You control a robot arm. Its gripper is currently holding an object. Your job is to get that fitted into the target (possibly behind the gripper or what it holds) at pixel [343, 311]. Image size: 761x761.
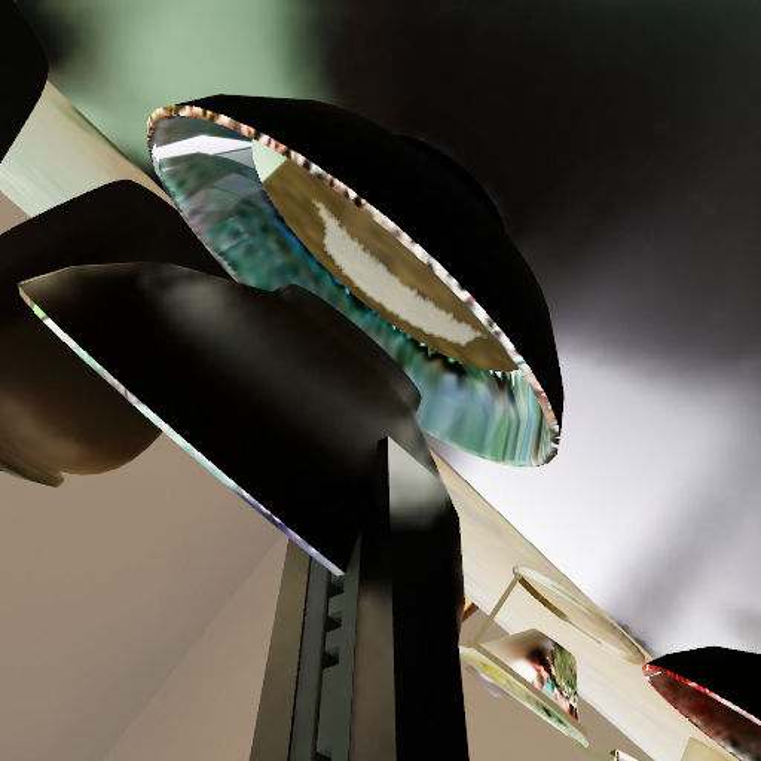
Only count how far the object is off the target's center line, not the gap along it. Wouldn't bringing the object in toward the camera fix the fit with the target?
No

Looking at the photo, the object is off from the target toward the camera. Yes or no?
Yes

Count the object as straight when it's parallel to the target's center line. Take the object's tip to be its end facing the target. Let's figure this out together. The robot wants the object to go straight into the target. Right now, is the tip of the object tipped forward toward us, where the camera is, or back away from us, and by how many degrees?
Forward toward us, 4 degrees.

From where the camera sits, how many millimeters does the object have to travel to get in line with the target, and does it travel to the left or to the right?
4.7 mm, to the left

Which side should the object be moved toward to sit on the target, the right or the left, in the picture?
left

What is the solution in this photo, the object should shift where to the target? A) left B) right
A
